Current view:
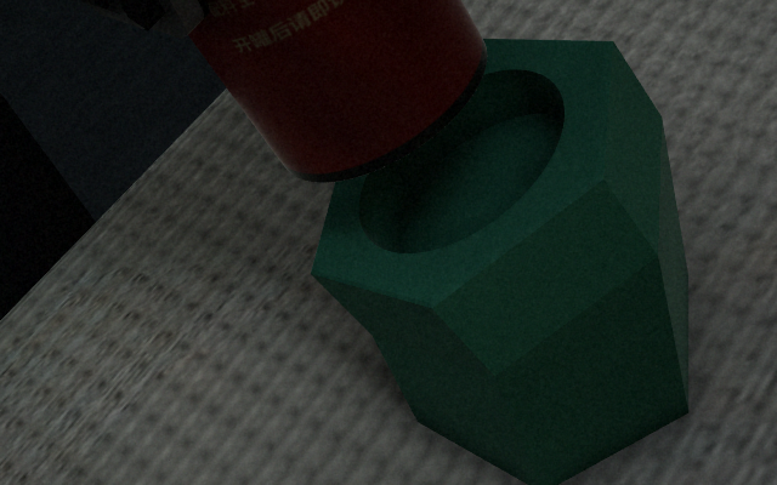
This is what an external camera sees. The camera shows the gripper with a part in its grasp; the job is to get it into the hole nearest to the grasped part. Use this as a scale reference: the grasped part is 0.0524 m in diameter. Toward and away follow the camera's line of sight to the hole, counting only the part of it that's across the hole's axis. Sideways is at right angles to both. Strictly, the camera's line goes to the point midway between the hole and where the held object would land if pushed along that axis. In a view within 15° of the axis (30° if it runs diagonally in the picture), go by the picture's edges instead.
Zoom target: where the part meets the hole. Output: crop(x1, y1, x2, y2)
crop(210, 0, 640, 430)
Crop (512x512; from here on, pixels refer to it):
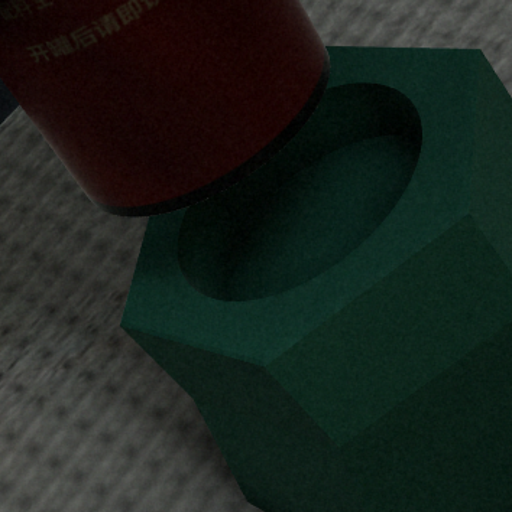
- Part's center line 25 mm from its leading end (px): (138, 16)
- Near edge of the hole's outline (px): (350, 253)
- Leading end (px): (205, 121)
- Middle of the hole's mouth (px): (294, 187)
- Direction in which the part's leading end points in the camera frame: [0.48, 0.68, 0.56]
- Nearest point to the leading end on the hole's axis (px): (240, 120)
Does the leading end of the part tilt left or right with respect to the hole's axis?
Left
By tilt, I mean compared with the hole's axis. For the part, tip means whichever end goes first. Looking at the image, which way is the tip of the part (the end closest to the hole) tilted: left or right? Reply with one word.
left
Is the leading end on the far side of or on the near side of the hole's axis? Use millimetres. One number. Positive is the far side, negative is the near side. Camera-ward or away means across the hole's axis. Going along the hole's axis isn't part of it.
8.2
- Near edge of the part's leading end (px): (250, 177)
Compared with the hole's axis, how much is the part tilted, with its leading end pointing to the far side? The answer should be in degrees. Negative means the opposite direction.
-1
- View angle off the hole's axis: 57 degrees
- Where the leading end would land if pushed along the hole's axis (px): (259, 186)
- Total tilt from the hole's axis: 6 degrees
